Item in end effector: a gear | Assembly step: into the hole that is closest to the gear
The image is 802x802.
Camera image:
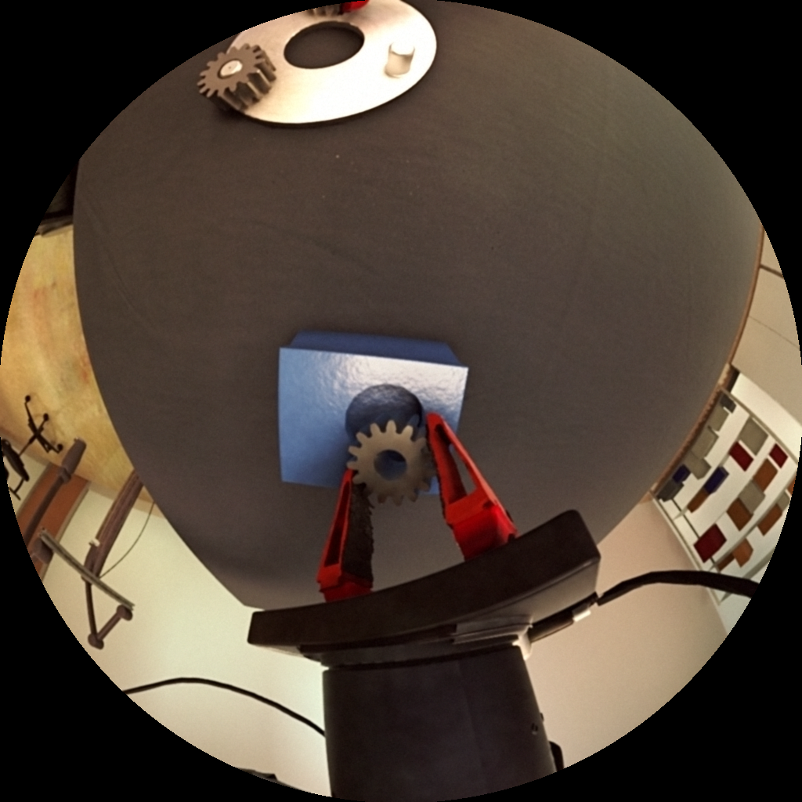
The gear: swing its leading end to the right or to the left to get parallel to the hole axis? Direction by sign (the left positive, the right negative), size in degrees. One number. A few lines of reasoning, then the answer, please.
Leading end at x=399, y=448
20 mm back along its center line: x=392, y=461
If it were straight, that would be at x=403, y=467
The difference has a component of 9.9 px to the left
At about 2.13 px/mm, that's 9.9 / 2.13 = 4.6 mm
Its tail end leans asin(4.6 / 20) = 13° that way, so its leading end points to the right
So: 13

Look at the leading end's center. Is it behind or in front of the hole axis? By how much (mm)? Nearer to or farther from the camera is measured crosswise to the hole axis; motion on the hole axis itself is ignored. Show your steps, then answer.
Leading end at x=399, y=448, hole at x=385, y=423
Gap along the axis ≈ 7.2 mm
Pushed straight in, it lands at x=398, y=443
Its miss has a component of 21.7 px away from the viewer
Scale that way ≈ 1.66 px/mm
Offset = 21.7 / 1.66 = 13.1 mm
So: 13.1 mm behind

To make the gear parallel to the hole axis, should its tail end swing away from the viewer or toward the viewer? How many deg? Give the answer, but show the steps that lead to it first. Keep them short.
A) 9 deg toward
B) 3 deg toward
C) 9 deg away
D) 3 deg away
Leading end at x=399, y=448
20 mm back along its center line: x=392, y=461
If it were straight, that would be at x=403, y=467
The difference has a component of 6.1 px toward the viewer
At about 1.83 px/mm, that's 6.1 / 1.83 = 3.3 mm
Its tail end leans asin(3.3 / 20) = 9° that way, so its leading end points away from the viewer
So: C

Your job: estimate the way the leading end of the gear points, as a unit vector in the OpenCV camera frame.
[0.17, -0.14, 0.98]

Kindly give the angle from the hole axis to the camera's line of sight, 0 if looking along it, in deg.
21

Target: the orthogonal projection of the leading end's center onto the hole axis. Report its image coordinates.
x=385, y=428

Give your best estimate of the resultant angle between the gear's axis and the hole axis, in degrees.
17
